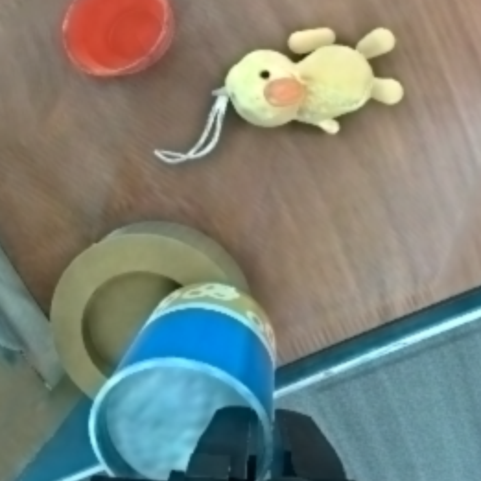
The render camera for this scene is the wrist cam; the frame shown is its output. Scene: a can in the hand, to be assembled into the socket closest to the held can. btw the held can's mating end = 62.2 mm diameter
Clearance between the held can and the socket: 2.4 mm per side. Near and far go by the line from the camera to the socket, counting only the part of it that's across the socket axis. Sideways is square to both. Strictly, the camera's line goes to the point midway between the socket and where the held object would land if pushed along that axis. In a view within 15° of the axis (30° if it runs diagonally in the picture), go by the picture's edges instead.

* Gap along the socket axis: 2.7 mm
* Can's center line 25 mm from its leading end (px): (202, 369)
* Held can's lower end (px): (210, 344)

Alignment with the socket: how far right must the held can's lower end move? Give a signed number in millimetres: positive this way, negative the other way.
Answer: -30.4

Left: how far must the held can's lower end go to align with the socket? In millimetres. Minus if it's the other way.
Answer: 30.4
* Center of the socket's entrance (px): (144, 336)
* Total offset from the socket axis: 33.2 mm
